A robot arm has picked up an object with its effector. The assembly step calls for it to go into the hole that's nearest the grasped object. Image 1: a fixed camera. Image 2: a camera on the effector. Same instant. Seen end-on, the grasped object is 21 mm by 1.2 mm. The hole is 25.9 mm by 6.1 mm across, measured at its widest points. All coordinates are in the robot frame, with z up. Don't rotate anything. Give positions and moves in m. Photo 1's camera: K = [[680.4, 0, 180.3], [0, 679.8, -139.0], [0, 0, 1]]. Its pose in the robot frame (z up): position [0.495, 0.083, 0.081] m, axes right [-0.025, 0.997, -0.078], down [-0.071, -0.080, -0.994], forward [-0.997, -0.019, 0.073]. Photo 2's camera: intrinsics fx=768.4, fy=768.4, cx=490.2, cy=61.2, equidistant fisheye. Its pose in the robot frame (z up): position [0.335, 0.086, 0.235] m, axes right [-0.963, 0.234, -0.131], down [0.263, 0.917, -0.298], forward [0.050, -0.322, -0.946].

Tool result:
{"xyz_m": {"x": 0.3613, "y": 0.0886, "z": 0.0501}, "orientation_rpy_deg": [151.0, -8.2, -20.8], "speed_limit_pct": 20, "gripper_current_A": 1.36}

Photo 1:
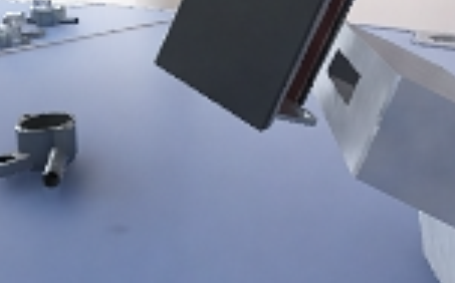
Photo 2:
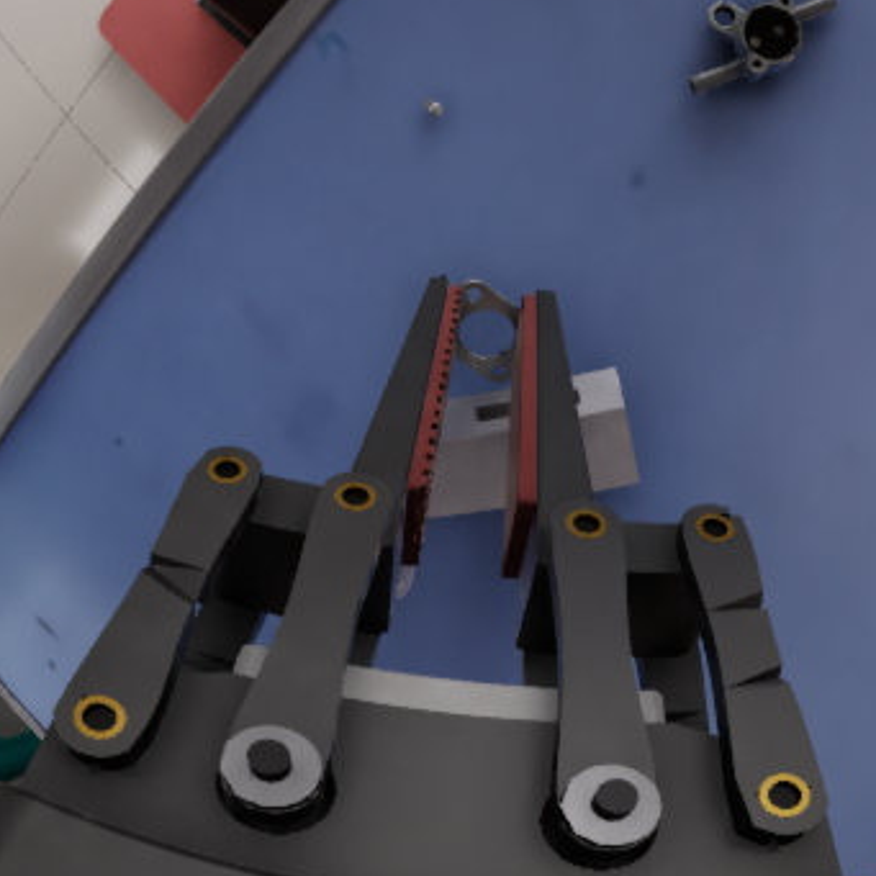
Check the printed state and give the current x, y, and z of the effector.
{"x": 0.3613, "y": 0.0886, "z": 0.0501}
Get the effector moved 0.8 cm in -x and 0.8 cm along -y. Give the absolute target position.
{"x": 0.3533, "y": 0.0806, "z": 0.0501}
